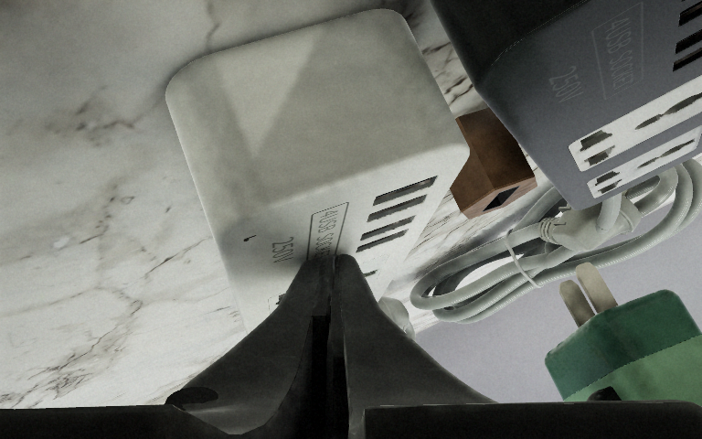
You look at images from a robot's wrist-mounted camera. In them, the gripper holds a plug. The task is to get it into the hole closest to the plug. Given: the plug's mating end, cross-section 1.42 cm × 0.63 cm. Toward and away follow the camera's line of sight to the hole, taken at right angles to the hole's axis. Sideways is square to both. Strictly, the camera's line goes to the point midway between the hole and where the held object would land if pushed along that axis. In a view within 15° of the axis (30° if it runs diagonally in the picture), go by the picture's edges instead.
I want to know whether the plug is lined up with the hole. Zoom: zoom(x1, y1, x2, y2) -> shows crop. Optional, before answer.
zoom(332, 40, 702, 410)
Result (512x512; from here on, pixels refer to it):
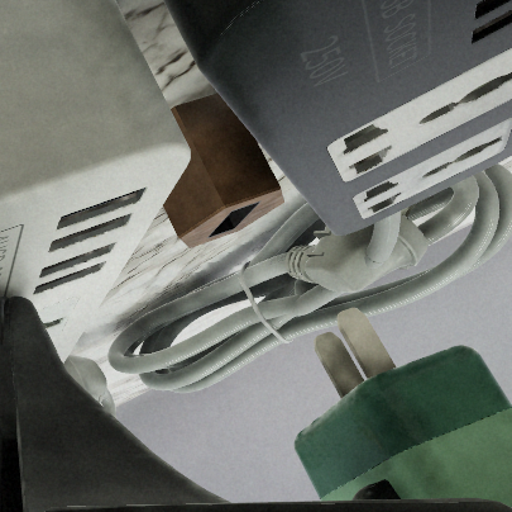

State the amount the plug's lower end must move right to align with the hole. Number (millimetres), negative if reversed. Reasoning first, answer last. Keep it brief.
Leading end at (333, 322), hole at (233, 220)
Gap along the axis ≈ 28.1 mm
Pushed straight in, it lands at (272, 206)
Its miss has a component of 41.7 px right
Scale that way ≈ 4.75 px/mm
Offset = 41.7 / 4.75 = 8.8 mm
So: -8.8

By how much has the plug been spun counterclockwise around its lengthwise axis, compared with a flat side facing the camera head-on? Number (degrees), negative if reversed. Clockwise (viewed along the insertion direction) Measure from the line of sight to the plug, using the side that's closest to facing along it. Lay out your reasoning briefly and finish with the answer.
Across its leading end, its midline runs from (322, 326) to (344, 319)
Square to the camera, that would run from (321, 328) to (345, 317)
So it's rolled about 31° clockwise
So: -31

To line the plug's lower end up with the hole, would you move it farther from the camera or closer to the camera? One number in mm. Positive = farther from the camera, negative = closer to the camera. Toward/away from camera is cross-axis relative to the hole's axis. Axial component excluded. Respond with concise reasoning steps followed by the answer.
Leading end at (333, 322), hole at (233, 220)
Gap along the axis ≈ 28.1 mm
Pushed straight in, it lands at (272, 206)
Its miss has a component of 4.5 px farther from the camera
Scale that way ≈ 0.98 px/mm
Offset = 4.5 / 0.98 = 4.6 mm
So: -4.6

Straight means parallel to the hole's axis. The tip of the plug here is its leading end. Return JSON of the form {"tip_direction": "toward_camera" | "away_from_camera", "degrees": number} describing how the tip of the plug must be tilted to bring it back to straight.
{"tip_direction": "toward_camera", "degrees": 8}

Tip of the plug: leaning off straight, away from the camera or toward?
Away

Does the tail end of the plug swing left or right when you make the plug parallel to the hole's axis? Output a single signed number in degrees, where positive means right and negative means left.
-2

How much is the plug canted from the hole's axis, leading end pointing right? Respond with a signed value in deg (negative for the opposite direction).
-2

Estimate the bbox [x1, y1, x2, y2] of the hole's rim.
[207, 201, 260, 237]

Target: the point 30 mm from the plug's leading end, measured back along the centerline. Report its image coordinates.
(409, 457)

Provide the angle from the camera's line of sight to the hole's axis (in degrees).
78°

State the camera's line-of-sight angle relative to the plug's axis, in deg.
78°

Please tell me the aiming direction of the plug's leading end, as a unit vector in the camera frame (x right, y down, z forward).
[-0.35, -0.84, 0.41]

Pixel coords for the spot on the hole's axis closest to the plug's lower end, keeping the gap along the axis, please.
(292, 339)
